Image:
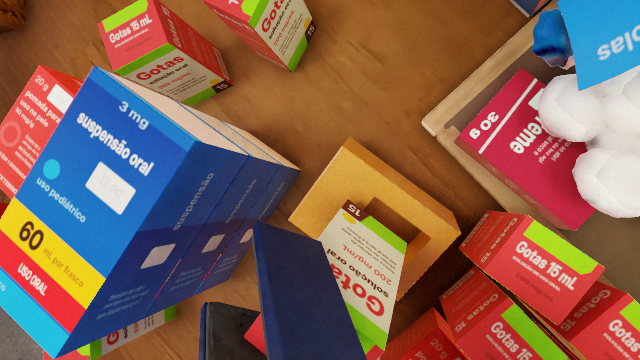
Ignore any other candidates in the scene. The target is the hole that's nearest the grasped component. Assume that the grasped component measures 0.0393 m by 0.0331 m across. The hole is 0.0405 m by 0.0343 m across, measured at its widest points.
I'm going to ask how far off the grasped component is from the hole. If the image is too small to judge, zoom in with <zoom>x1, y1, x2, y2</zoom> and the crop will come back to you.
<zoom>250, 110, 480, 340</zoom>
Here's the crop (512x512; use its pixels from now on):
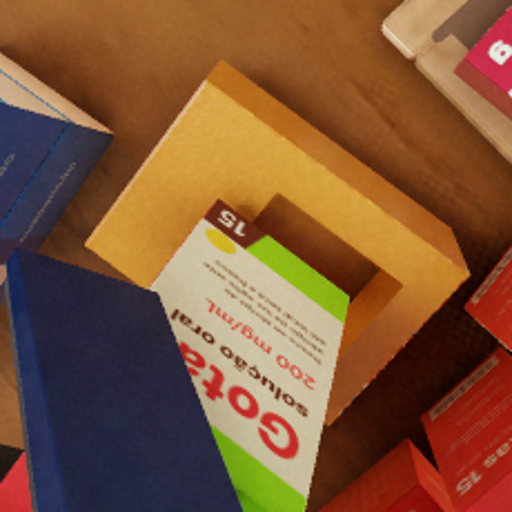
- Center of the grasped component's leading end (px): (244, 294)
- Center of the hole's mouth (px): (299, 286)
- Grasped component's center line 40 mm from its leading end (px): (206, 372)
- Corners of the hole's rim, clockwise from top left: (277, 191), (404, 285), (321, 377), (199, 287)
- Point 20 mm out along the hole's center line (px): (297, 319)
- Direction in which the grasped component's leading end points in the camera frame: [0.29, -0.25, 0.92]
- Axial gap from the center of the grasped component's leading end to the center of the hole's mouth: 15.9 mm
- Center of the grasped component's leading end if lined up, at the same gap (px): (297, 311)
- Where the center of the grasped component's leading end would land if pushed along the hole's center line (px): (250, 270)

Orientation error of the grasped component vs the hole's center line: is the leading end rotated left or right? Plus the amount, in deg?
Right, 6°

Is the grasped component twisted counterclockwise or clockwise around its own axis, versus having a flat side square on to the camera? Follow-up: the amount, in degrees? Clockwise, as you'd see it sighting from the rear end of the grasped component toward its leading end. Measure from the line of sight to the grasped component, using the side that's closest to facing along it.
Clockwise, 11°

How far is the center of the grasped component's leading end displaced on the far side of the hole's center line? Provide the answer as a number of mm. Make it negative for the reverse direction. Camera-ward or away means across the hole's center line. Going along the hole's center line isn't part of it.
-2.3

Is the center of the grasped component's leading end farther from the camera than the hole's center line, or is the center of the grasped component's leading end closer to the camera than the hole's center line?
Closer

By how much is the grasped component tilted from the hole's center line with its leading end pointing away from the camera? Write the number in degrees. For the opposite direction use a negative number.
-1

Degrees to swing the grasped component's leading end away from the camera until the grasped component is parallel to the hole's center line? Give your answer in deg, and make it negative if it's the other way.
1
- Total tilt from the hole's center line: 6°
